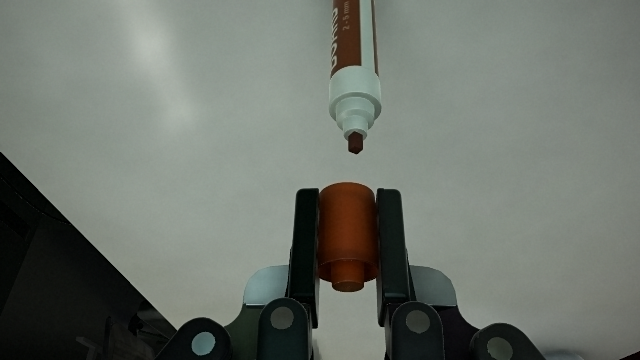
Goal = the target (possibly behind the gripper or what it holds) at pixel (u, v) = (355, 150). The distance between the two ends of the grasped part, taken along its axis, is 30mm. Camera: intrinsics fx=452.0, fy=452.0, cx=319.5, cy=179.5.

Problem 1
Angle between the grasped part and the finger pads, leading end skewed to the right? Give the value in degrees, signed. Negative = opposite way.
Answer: -0.8

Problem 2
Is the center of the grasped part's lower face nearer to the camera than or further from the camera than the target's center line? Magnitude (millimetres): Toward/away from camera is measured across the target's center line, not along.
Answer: 10 mm further

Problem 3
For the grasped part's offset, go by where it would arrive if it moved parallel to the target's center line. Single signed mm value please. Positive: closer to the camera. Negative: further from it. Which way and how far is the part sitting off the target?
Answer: -10

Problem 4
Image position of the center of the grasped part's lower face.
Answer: (346, 196)

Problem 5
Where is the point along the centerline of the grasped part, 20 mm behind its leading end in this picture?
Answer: (347, 254)

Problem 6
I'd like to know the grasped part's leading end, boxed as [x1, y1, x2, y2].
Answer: [318, 181, 374, 210]

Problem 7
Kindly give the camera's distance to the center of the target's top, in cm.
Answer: 14.4 cm

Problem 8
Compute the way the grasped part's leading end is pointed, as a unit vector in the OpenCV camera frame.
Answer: [0.02, -0.84, 0.55]

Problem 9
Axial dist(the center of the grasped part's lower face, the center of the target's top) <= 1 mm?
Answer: no

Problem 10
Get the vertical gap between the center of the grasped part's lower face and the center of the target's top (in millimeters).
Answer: 11

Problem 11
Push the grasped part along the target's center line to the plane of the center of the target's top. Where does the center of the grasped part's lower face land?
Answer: (346, 168)

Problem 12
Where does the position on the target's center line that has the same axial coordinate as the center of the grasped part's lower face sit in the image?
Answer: (356, 179)
